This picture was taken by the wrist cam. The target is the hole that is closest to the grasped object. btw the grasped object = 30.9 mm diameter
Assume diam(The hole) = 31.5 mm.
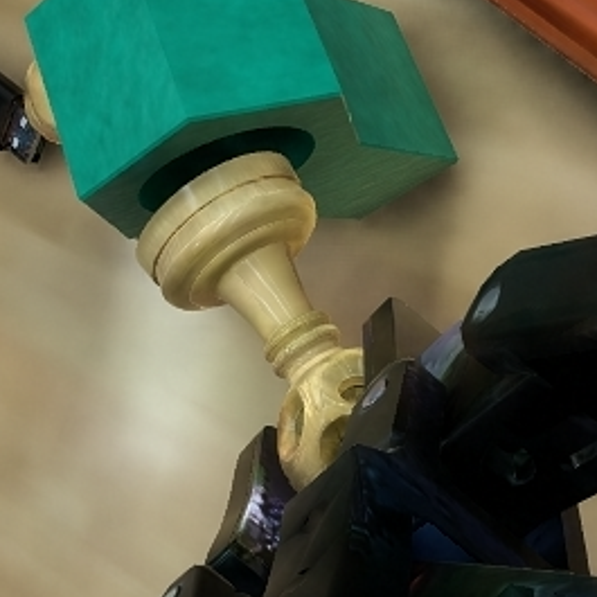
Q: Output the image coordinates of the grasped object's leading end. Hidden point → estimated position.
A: (214, 214)

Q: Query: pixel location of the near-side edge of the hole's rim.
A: (216, 139)

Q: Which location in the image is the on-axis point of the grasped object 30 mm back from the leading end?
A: (313, 356)

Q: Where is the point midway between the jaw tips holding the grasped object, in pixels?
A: (358, 412)

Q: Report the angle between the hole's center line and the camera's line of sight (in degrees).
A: 69°

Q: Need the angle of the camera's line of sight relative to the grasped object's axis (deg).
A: 65°

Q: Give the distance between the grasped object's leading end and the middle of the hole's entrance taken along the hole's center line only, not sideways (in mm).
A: 5.1 mm

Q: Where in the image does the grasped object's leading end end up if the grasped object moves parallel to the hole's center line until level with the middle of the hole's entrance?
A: (205, 187)

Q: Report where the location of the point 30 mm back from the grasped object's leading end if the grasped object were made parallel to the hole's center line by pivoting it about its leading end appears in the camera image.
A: (273, 382)

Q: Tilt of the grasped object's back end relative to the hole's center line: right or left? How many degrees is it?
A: Right, 14°

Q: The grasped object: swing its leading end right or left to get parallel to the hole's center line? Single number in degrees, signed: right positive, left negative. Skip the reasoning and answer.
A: +14

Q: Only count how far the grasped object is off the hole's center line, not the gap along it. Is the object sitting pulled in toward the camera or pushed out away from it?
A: Pushed out away from the camera, 3.1 mm.

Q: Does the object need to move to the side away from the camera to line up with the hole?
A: No

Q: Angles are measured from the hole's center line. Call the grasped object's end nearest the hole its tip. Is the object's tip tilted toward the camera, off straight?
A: No.

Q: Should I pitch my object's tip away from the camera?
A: No.

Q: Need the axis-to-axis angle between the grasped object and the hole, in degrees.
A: 15°
